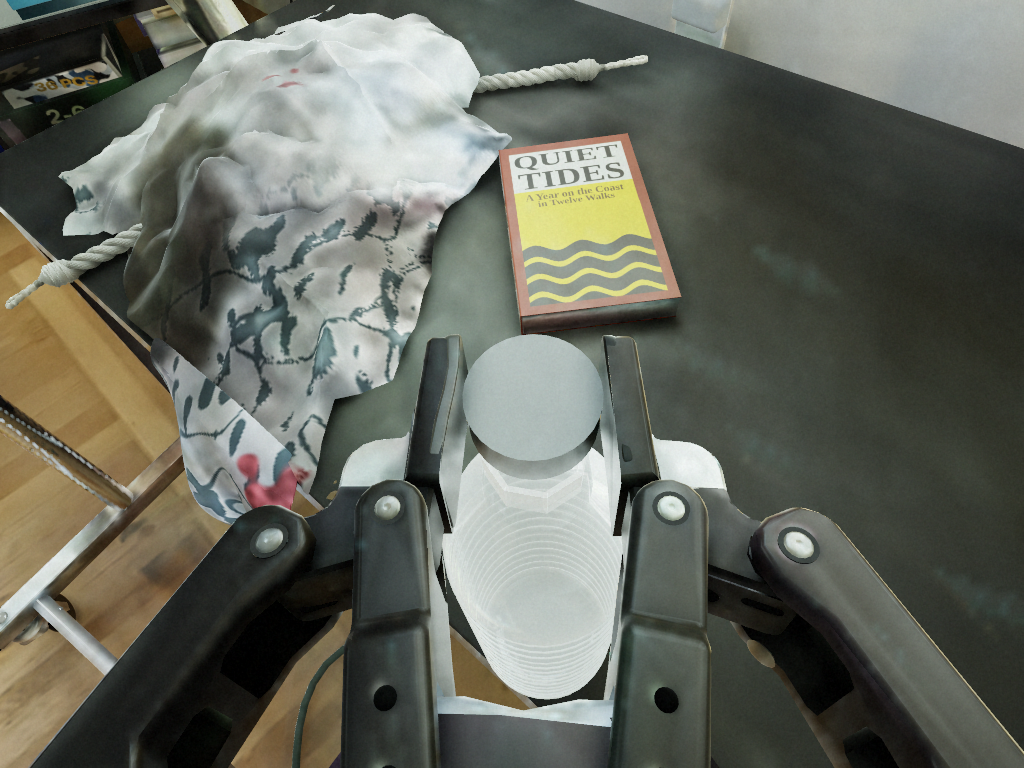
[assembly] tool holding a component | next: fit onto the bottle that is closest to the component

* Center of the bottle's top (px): (535, 448)
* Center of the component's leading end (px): (533, 417)
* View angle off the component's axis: 24 degrees
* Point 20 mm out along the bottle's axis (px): (532, 401)
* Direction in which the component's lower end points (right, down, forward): [0.05, 0.46, 0.89]
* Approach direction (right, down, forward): [0.06, 0.56, 0.83]
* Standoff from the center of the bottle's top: 4.4 mm
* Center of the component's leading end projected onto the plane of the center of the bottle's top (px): (534, 427)

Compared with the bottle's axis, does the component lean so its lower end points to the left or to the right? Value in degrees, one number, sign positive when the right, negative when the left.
0

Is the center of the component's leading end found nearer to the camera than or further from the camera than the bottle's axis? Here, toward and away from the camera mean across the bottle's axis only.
Further

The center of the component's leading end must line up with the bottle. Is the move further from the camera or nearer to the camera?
Nearer

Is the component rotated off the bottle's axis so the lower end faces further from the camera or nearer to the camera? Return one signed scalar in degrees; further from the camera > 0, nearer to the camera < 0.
7
